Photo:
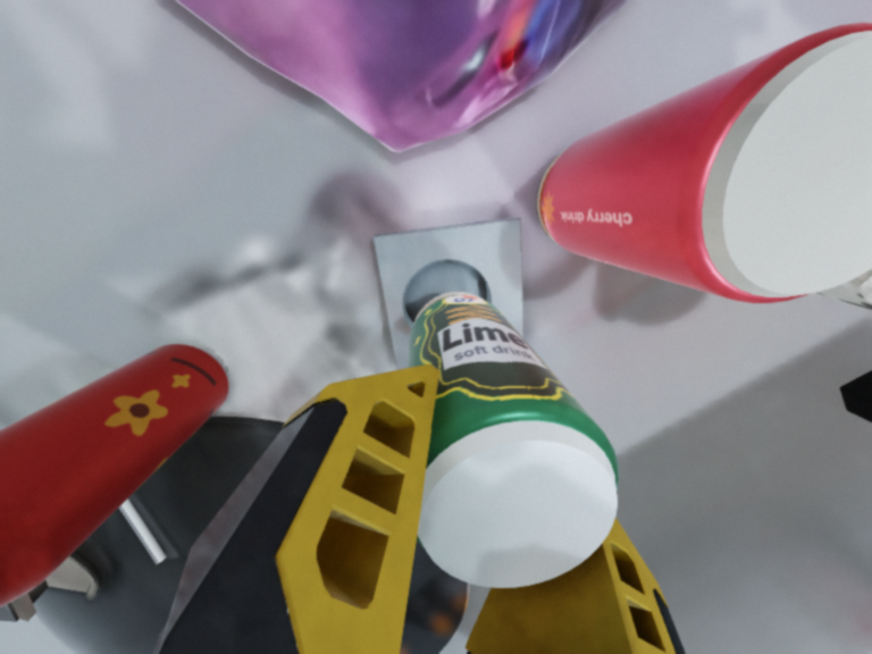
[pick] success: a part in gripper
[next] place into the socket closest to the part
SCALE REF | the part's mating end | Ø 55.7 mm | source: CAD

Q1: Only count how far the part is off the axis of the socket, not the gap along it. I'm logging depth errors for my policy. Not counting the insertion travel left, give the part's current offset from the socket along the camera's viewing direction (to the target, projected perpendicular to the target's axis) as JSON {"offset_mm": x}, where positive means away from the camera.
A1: {"offset_mm": 13.9}
